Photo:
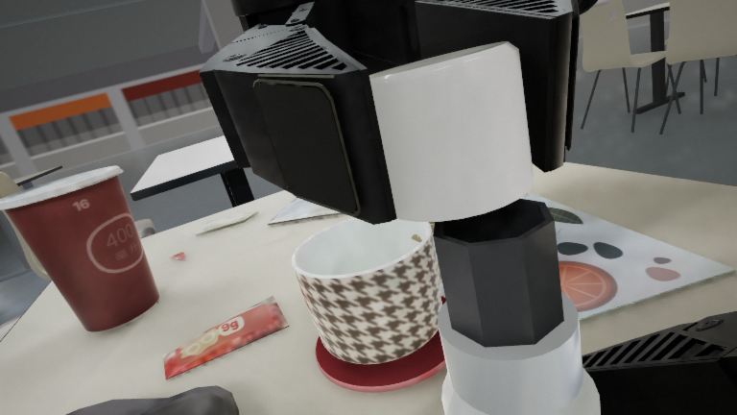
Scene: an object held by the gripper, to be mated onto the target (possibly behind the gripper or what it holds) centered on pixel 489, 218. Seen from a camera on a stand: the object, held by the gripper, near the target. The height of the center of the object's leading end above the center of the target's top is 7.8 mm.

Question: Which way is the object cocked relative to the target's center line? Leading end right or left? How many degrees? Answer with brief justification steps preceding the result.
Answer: Leading end at x=454, y=189
20 mm back along its center line: x=436, y=91
If it were straight, that would be at x=437, y=91
The difference has a component of 0.7 px left
At about 5.4 px/mm, that's 0.7 / 5.4 = 0.1 mm
Its top leans asin(0.1 / 20) = 0° that way
=> 0°

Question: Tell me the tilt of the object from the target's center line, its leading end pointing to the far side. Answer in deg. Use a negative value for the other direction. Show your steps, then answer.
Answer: Leading end at x=454, y=189
20 mm back along its center line: x=436, y=91
If it were straight, that would be at x=437, y=91
The difference has a component of 0.2 px to the near side
At about 0.54 px/mm, that's 0.2 / 0.54 = 0.4 mm
Its top leans asin(0.4 / 20) = 1° that way, so its leading end points to the far side
=> +1
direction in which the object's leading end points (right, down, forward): [0.24, 0.91, 0.33]
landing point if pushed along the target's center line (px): x=460, y=224
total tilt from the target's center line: 1°
